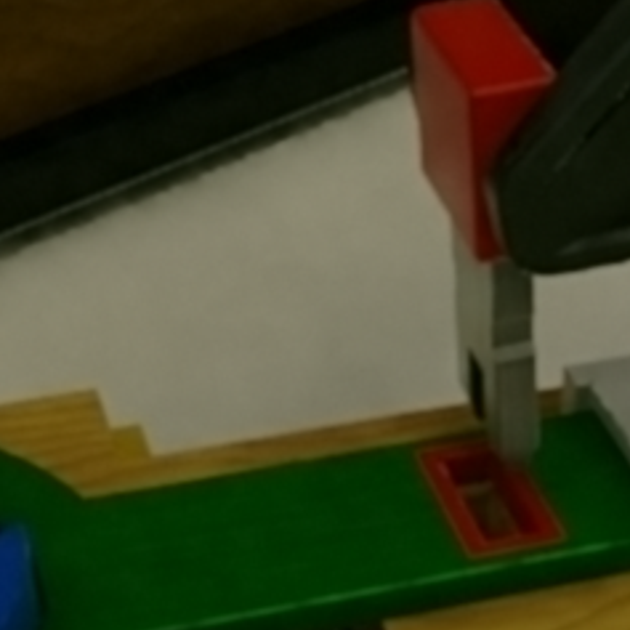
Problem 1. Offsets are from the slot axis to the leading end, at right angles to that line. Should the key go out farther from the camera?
No

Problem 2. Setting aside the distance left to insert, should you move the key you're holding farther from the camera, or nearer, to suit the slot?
Nearer

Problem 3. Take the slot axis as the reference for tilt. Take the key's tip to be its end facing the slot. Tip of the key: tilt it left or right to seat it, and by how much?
Left by 2°

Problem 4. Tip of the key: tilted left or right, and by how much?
Right by 2°

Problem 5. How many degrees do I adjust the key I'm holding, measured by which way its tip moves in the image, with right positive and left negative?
-2°

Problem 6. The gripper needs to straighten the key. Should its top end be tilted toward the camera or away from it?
away

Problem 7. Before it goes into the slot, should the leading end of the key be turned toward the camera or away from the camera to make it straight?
toward

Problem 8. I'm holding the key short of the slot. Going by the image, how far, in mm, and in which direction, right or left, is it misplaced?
1 mm, right
